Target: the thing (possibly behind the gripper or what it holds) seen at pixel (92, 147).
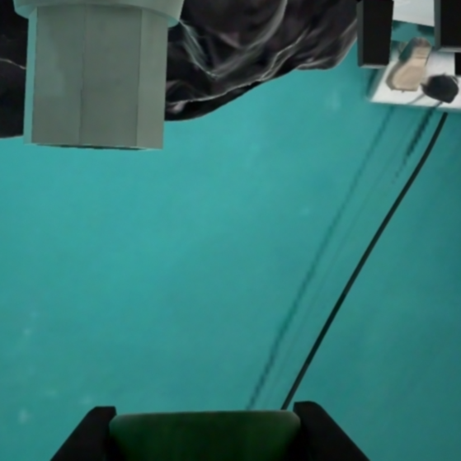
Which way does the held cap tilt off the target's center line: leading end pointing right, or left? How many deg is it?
Left, 3°

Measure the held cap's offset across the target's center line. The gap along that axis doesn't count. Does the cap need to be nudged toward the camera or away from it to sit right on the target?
Away from it

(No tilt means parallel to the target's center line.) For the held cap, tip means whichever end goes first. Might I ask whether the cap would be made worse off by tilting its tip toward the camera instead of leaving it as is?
No

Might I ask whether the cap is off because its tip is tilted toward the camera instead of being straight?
No

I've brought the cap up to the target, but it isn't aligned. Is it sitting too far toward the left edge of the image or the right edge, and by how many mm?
The right edge, 15.1 mm

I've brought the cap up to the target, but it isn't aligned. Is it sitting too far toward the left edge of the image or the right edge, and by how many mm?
The right edge, 15.1 mm

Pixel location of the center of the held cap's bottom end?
(204, 411)

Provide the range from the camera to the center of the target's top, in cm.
11.5 cm

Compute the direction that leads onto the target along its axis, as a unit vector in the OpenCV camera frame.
[0.04, -1.00, 0.04]

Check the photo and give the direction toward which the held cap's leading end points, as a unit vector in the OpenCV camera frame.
[-0.02, -0.95, 0.30]

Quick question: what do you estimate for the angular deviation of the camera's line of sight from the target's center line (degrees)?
88°

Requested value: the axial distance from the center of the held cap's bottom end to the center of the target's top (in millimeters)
31.2 mm

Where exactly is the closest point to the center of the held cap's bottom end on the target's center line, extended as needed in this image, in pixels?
(82, 392)

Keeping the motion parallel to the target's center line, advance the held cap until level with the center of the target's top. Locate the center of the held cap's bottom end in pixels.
(214, 149)
